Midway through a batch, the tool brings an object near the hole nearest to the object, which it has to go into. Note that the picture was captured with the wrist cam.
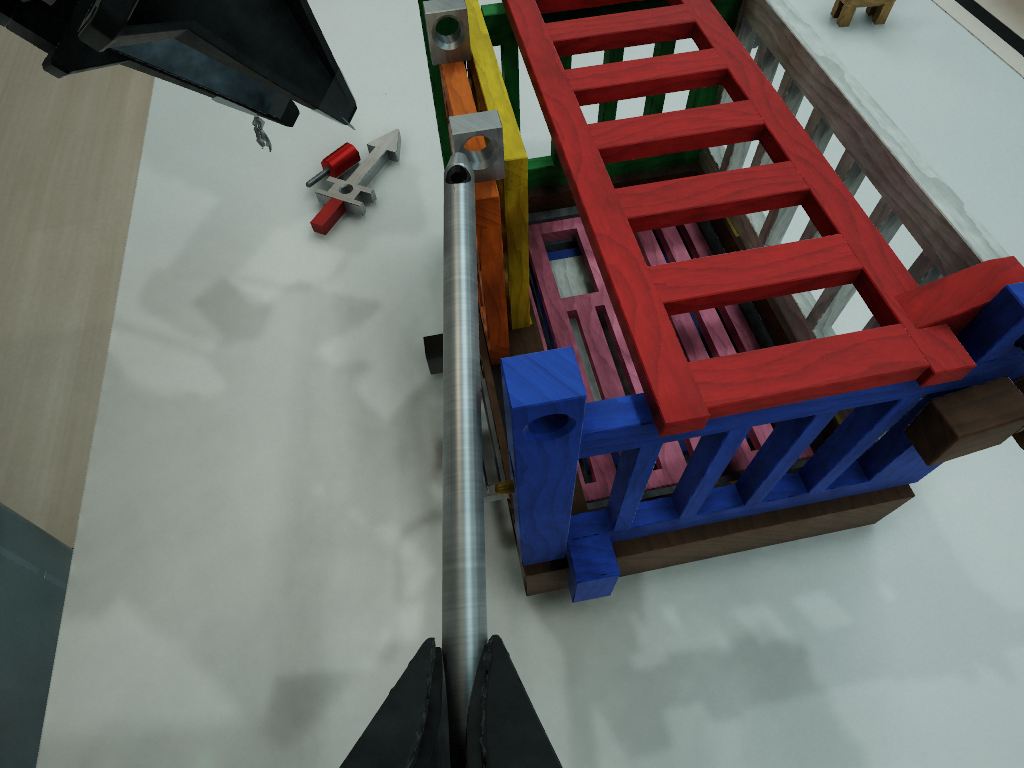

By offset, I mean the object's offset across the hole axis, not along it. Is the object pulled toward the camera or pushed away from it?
pulled
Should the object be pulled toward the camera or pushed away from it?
pushed
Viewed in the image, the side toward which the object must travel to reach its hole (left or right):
Right
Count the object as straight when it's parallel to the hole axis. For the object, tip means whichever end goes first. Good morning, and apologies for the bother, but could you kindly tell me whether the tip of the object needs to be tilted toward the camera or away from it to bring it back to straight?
Away
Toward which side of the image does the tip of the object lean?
Right
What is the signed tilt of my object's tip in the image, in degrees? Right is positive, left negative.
8.5°
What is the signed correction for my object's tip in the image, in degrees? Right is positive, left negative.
-8.5°
